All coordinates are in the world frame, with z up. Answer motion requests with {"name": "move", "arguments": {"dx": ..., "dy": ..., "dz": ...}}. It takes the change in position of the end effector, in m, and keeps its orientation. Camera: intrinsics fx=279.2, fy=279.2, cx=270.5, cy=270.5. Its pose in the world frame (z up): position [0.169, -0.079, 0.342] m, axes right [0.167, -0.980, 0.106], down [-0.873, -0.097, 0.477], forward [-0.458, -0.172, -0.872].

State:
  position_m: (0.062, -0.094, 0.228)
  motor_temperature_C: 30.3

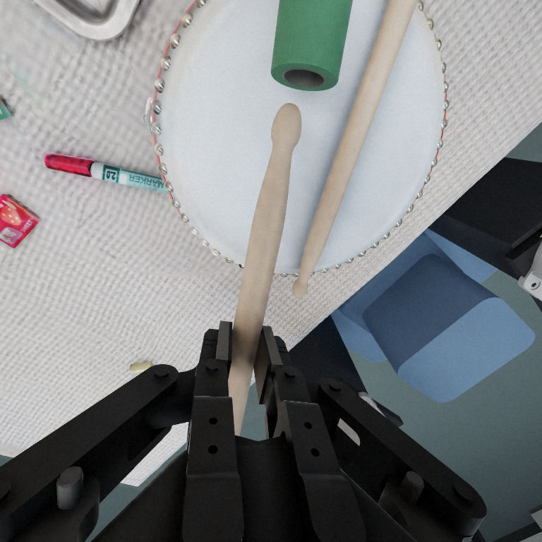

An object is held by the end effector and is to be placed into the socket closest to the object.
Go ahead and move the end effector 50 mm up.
{"name": "move", "arguments": {"dx": 0.000, "dy": 0.000, "dz": 0.050}}
